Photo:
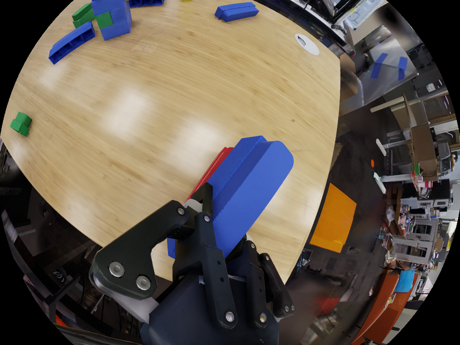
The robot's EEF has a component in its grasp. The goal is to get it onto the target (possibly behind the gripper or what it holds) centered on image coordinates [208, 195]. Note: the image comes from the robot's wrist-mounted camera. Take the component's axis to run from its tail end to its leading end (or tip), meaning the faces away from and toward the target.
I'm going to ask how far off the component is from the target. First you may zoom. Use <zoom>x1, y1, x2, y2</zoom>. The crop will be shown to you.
<zoom>120, 110, 320, 310</zoom>
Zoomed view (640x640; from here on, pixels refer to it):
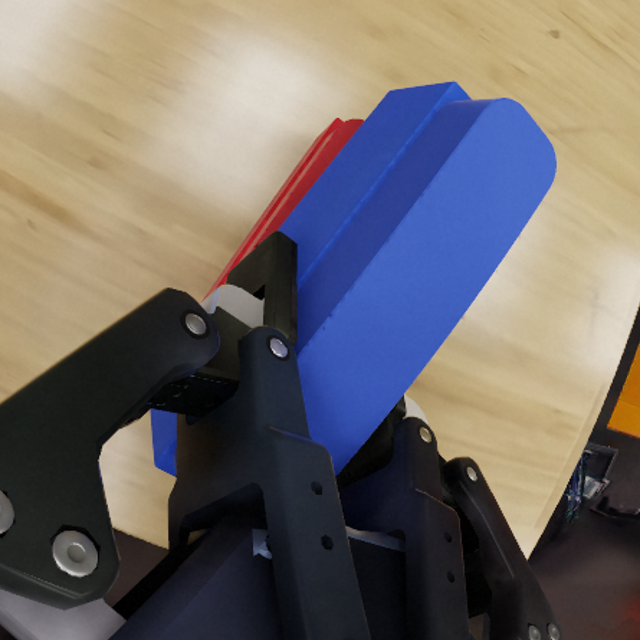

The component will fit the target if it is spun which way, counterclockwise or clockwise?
counterclockwise

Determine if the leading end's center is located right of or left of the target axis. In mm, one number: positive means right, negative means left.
4

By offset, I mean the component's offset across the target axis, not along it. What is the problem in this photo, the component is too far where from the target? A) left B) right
B

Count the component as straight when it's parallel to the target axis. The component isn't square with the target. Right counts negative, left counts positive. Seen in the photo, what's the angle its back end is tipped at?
-7°

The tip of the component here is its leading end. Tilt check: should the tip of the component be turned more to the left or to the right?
right

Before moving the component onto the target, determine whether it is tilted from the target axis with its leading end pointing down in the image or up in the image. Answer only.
up

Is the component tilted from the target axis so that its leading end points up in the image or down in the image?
up
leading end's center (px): [304, 272]
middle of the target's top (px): [284, 275]
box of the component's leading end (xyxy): [147, 88, 450, 441]
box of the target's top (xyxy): [150, 107, 413, 442]
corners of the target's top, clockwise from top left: [351, 107], [413, 155], [221, 442], [150, 398]
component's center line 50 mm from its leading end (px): [368, 327]
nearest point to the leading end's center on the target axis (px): [290, 277]
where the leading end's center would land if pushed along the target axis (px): [297, 270]
